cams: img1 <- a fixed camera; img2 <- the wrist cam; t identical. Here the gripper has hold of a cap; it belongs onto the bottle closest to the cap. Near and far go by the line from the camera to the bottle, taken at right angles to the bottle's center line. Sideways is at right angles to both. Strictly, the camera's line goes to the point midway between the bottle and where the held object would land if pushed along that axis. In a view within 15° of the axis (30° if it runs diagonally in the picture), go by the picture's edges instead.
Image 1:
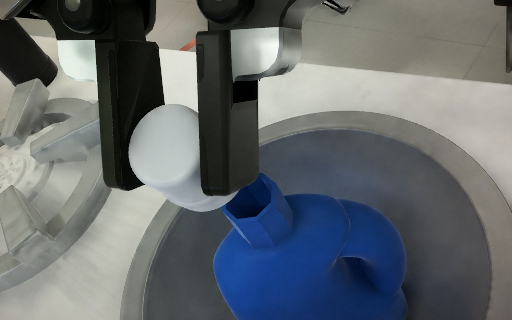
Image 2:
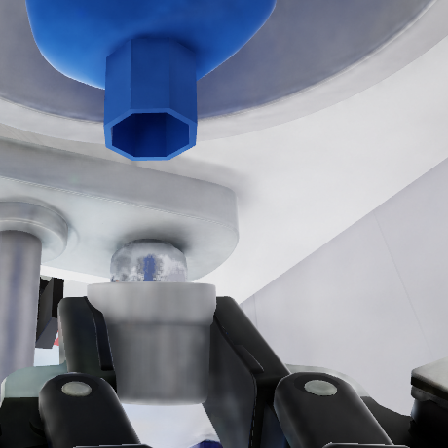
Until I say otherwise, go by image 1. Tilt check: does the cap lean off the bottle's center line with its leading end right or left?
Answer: right
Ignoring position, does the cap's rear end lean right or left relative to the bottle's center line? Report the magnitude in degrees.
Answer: left, 12 deg
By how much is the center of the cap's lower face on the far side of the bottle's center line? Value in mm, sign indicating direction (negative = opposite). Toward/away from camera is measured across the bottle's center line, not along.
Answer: -7.6
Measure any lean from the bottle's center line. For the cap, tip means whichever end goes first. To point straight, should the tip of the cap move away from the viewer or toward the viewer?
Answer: toward
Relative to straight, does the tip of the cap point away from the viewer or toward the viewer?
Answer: away
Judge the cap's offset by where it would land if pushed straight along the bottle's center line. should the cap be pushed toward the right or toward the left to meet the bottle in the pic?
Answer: toward the right
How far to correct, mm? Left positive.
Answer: -5.4 mm
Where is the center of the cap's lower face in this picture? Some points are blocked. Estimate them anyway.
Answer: [206, 167]
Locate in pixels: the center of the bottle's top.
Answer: [248, 197]
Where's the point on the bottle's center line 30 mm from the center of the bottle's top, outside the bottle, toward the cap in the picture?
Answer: [211, 140]
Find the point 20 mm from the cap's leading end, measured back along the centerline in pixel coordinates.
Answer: [170, 147]
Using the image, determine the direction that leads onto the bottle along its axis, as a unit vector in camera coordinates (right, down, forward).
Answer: [0.35, 0.59, 0.72]
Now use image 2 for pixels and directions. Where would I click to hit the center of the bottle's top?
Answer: [150, 136]
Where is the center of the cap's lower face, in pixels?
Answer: [150, 284]
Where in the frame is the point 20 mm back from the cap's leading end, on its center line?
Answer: [151, 385]
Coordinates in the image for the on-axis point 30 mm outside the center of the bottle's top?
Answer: [150, 265]
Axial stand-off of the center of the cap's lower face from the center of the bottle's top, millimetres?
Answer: 29.8 mm
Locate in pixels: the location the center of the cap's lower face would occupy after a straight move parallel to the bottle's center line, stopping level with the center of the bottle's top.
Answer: [149, 160]
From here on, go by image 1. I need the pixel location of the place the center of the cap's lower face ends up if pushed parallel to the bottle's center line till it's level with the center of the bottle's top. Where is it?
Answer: [245, 221]
